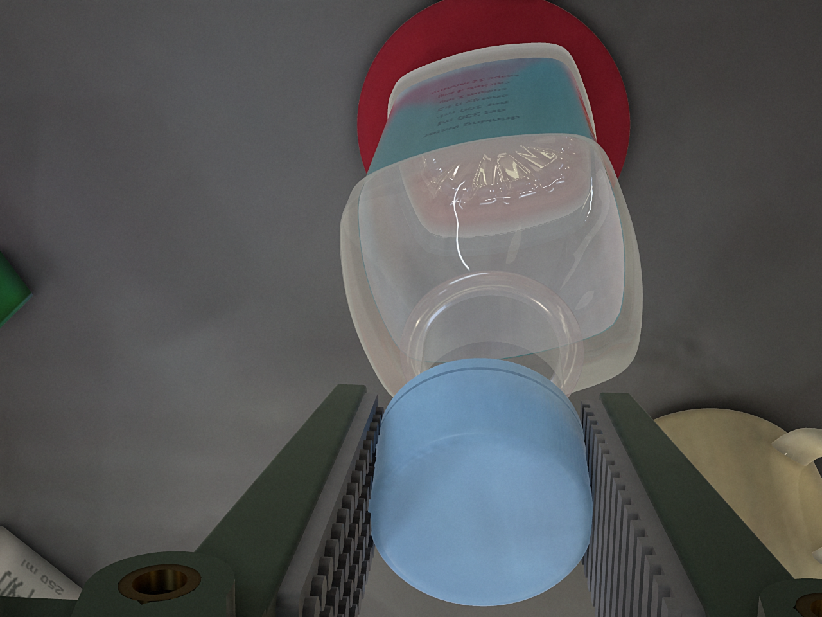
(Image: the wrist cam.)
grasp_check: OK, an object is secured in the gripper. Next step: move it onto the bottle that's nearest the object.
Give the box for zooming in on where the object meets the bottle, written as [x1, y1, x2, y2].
[270, 117, 770, 617]
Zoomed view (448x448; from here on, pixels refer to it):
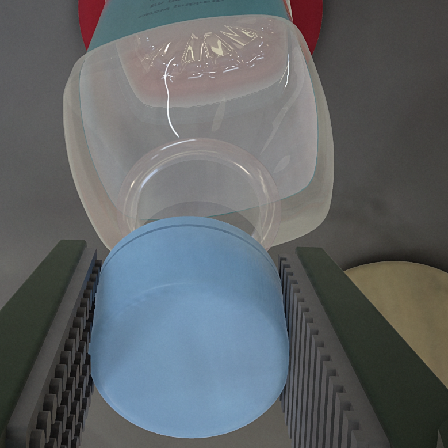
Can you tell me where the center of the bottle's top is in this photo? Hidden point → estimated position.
[198, 214]
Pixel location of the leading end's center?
[188, 293]
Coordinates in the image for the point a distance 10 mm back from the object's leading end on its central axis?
[188, 330]
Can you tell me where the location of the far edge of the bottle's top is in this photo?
[197, 284]
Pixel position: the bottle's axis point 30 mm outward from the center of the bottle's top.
[197, 300]
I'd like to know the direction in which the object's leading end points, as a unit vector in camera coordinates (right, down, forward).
[0.07, -0.47, 0.88]
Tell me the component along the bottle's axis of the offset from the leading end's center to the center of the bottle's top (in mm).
30.4
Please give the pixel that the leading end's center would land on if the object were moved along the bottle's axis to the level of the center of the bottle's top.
[190, 207]
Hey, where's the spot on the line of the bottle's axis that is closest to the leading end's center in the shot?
[197, 302]
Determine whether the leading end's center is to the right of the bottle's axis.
No
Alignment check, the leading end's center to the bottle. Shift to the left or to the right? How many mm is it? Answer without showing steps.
1.6 mm right
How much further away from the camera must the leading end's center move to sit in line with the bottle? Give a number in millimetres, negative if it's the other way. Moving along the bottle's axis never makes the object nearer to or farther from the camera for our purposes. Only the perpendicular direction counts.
1.7
